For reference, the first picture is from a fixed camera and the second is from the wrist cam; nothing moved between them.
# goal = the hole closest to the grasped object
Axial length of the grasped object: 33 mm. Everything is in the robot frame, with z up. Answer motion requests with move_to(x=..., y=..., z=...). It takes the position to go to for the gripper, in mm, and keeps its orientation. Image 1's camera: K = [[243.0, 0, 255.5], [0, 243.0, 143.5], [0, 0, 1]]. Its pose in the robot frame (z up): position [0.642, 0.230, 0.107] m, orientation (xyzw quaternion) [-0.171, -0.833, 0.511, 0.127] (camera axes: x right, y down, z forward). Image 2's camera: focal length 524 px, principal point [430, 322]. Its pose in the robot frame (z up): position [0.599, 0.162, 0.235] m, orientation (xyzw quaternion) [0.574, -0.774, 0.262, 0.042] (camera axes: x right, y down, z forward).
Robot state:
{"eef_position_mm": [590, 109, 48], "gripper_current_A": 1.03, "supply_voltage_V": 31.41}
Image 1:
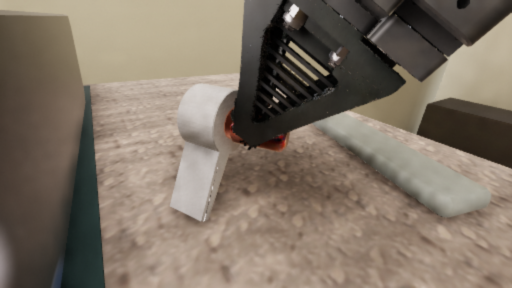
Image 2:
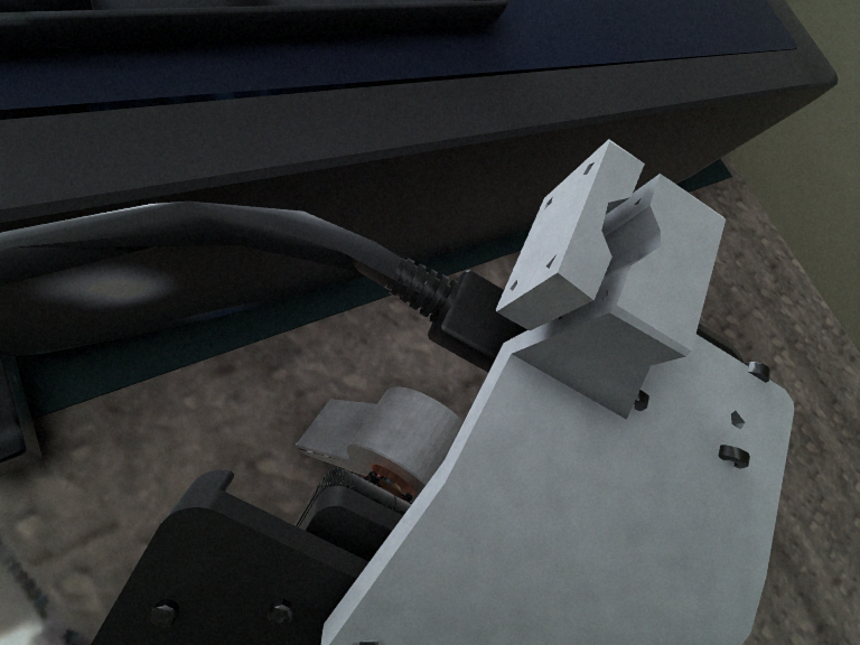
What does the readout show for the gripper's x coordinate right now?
590
